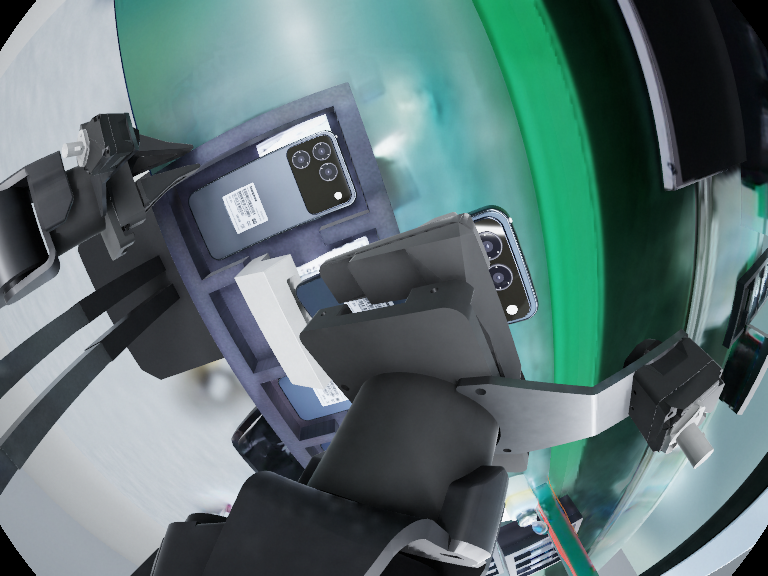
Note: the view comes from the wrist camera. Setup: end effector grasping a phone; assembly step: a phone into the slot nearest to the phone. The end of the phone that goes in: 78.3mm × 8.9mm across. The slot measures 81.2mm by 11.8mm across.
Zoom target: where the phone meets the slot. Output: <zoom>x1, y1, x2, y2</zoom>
<zoom>240, 40, 700, 500</zoom>
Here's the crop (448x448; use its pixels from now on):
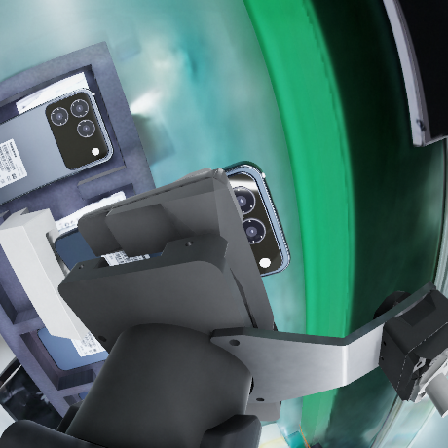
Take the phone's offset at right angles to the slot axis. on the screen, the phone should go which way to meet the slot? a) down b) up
b
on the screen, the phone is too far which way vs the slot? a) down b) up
a
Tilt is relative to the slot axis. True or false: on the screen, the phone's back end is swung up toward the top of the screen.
True
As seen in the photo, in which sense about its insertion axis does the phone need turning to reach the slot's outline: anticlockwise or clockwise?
clockwise
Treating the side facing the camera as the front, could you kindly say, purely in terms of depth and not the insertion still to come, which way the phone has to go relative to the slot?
Toward the back
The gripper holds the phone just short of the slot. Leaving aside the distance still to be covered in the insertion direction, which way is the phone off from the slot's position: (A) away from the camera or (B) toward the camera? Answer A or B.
B
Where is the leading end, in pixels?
(78, 277)
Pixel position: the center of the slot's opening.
(68, 272)
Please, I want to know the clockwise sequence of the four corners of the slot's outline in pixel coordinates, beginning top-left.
(44, 234), (53, 227), (89, 304), (82, 312)
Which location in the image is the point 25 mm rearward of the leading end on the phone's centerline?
(100, 270)
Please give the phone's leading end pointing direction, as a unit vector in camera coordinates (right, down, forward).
[-0.82, 0.28, 0.50]
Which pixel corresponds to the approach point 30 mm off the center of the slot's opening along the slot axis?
(94, 271)
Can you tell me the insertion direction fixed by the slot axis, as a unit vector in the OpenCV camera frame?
[-0.85, 0.08, 0.53]
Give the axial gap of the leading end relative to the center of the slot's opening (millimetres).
16.7
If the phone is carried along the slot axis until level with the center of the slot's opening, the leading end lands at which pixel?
(64, 277)
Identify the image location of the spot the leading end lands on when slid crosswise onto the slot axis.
(82, 271)
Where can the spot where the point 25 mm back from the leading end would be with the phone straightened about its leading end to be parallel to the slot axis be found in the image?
(101, 277)
